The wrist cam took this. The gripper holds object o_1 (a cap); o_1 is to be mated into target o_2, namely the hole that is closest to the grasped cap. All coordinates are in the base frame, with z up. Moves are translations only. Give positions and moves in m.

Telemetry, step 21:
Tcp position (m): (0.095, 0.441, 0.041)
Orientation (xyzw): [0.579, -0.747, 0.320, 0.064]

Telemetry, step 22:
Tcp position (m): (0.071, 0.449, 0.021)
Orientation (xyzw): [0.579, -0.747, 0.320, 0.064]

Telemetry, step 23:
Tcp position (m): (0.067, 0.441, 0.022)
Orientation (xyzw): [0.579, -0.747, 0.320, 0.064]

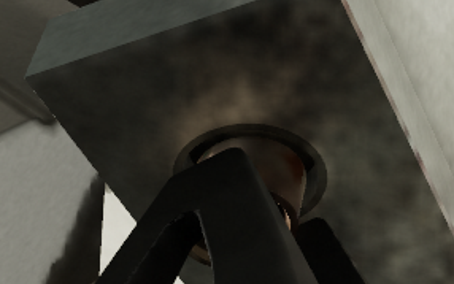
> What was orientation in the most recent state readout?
[0.579, -0.747, 0.320, 0.064]
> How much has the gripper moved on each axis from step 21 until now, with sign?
(-0.028, 0.000, -0.019)
